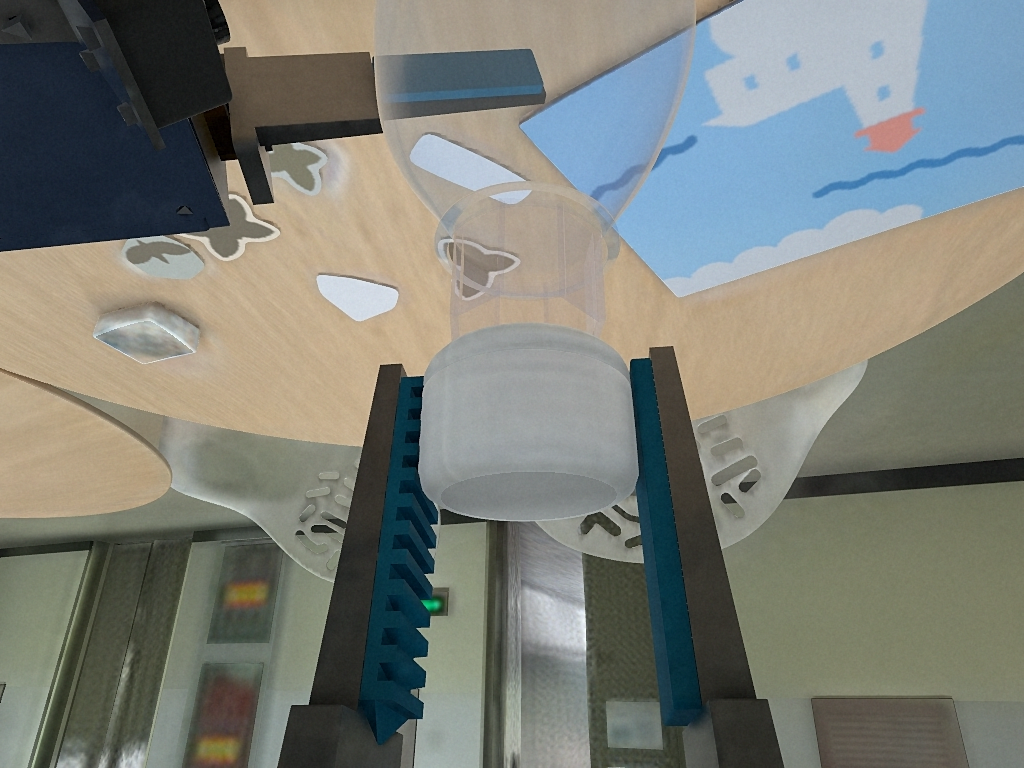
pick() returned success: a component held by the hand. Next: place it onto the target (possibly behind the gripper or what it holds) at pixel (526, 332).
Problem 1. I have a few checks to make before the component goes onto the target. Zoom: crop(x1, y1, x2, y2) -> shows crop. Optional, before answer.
crop(320, 220, 720, 620)
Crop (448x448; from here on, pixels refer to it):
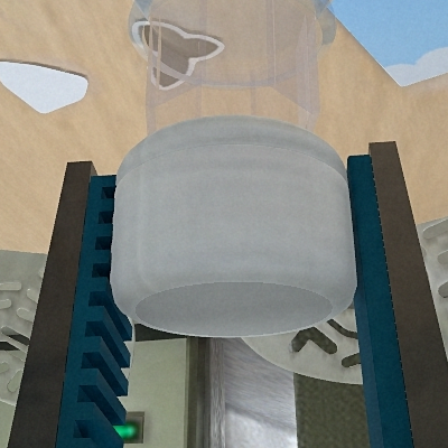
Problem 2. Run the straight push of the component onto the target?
No. Shift the component 2 mm to the far side. Then guide it straight on.
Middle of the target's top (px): (230, 126)
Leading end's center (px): (230, 166)
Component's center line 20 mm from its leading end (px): (233, 299)
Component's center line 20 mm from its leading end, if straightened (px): (230, 299)
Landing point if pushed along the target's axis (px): (230, 119)
